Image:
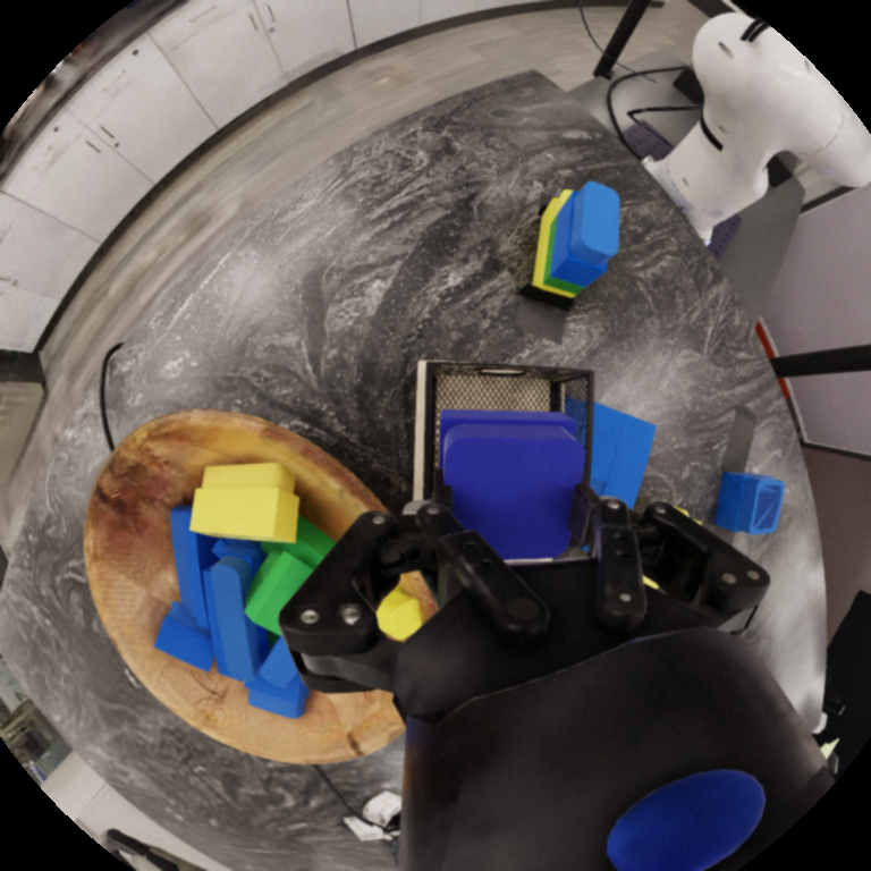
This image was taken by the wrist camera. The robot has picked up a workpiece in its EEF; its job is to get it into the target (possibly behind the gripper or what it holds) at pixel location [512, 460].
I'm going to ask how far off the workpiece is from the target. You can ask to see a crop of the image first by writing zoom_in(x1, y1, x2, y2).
zoom_in(300, 310, 640, 650)
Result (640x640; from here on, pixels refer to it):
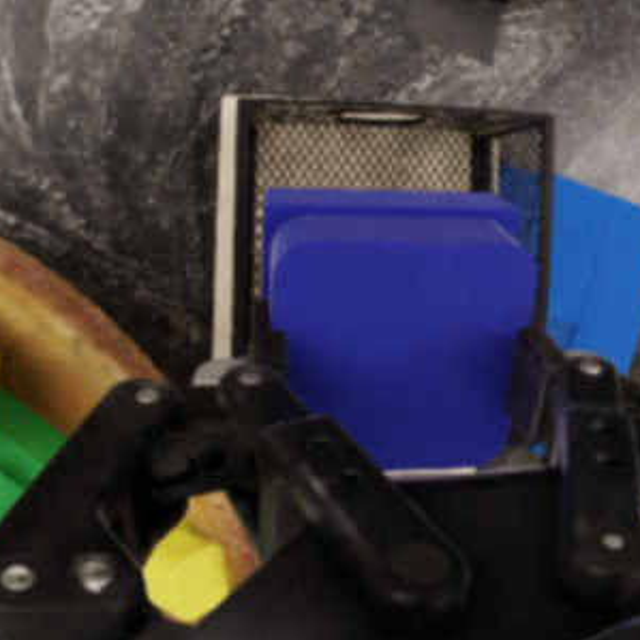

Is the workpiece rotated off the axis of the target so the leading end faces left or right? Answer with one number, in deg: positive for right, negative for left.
2

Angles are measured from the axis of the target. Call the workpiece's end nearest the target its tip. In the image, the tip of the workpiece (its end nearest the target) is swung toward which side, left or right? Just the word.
right

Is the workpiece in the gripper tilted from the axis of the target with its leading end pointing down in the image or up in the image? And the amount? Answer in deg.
15° up

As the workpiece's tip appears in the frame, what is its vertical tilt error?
Tip tilted up

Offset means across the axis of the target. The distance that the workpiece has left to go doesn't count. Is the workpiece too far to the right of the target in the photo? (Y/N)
N

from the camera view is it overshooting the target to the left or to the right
to the left

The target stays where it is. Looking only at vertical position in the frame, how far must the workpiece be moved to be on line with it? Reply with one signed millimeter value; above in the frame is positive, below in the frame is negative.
+3 mm

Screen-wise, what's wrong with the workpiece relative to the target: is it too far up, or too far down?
It's too far down on the screen.
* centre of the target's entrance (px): (399,283)
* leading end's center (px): (375,300)
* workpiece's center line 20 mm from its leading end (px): (388,332)
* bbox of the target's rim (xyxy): [239, 102, 545, 451]
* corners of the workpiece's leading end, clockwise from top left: (263,187), (497,192), (469,396), (259,398)
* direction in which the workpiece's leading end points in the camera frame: [0.01, -0.31, 0.95]
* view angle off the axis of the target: 15°
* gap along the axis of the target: 14 mm
